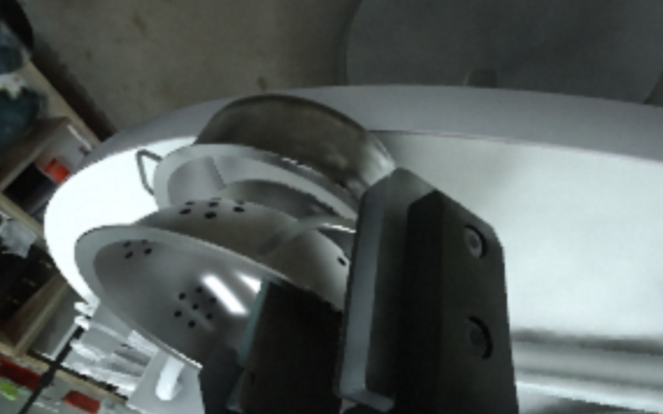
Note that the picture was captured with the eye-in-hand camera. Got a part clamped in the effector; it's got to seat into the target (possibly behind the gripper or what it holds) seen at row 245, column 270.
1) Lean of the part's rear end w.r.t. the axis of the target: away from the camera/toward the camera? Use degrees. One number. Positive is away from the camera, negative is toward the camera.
-3.5
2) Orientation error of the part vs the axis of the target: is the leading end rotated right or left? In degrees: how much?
1.3° right
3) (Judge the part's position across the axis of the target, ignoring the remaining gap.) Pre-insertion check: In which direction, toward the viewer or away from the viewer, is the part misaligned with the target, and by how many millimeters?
Toward the viewer, 17 mm
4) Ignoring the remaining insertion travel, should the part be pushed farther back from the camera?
Yes.
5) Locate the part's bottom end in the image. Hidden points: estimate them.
(286, 240)
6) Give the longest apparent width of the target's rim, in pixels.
240
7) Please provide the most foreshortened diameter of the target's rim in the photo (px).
116
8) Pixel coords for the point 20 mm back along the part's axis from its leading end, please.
(263, 288)
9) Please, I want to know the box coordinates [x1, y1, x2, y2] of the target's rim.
[164, 156, 385, 305]
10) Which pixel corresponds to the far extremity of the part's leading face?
(269, 274)
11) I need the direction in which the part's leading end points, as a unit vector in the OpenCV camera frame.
[0.35, -0.75, 0.56]
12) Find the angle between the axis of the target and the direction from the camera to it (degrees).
61.9
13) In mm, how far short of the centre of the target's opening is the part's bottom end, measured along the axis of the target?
5 mm
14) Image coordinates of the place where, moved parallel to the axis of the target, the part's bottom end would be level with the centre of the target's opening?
(291, 230)
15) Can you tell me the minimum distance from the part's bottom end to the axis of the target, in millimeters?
17
